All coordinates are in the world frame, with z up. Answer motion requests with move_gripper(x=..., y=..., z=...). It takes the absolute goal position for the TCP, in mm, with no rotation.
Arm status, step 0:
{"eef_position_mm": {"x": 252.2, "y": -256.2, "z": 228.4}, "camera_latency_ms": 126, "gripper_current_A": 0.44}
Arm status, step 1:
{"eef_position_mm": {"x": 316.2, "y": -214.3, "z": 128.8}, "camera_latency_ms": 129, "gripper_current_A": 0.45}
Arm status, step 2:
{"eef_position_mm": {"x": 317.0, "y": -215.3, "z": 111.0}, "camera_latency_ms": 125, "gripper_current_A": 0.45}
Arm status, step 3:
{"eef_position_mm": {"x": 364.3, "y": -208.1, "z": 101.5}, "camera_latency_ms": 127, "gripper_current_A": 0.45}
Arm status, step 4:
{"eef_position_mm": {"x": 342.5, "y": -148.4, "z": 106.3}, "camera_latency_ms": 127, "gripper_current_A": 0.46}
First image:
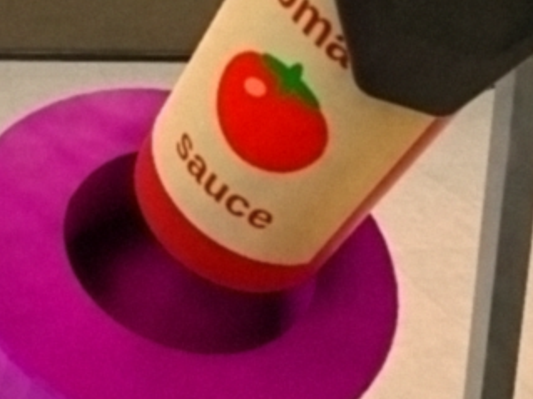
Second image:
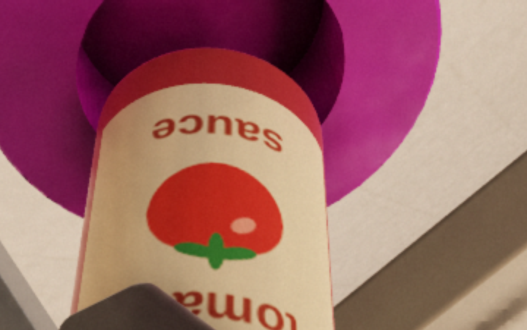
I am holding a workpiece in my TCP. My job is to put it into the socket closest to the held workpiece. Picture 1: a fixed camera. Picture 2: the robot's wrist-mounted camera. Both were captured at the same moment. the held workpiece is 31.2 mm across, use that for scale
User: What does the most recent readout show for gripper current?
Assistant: 0.46 A
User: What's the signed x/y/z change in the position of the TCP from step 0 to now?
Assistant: {"x": 90.3, "y": 107.8, "z": -122.1}
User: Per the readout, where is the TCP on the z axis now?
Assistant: 106.3 mm
